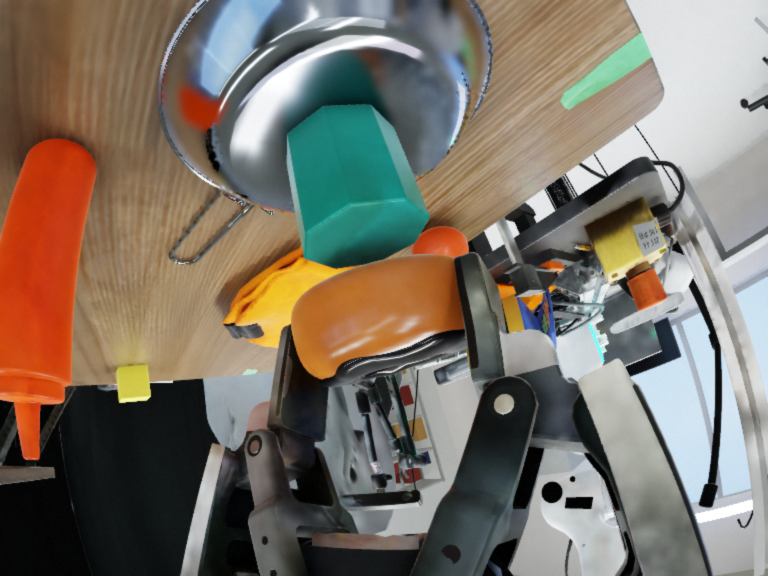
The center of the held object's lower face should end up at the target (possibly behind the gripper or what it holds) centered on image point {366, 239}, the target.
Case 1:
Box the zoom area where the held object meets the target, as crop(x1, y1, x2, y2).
crop(160, 130, 470, 440)
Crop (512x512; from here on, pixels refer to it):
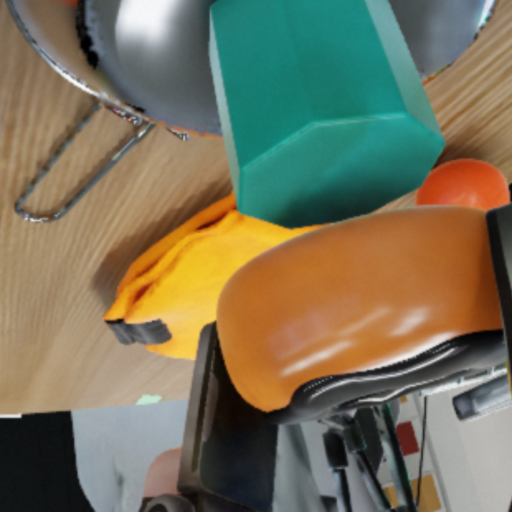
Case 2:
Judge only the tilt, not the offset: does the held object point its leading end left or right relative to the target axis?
right
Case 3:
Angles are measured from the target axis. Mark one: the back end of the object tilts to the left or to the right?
left
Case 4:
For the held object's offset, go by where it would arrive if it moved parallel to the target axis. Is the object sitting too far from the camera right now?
Yes
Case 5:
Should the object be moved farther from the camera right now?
No
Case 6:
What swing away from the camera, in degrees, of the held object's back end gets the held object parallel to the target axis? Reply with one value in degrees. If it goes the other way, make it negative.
-5
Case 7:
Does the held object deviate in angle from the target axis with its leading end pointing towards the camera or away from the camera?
towards
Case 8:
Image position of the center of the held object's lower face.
[358, 256]
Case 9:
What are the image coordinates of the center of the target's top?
[340, 180]
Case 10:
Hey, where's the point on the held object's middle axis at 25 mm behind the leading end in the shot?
[389, 379]
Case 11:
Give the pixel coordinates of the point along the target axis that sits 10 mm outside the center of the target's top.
[354, 229]
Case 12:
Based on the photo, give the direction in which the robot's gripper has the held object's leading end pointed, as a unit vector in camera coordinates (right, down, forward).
[-0.24, -0.94, 0.25]
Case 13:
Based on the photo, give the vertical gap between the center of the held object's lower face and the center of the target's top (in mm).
9.7 mm
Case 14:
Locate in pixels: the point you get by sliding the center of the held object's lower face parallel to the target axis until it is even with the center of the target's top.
[346, 213]
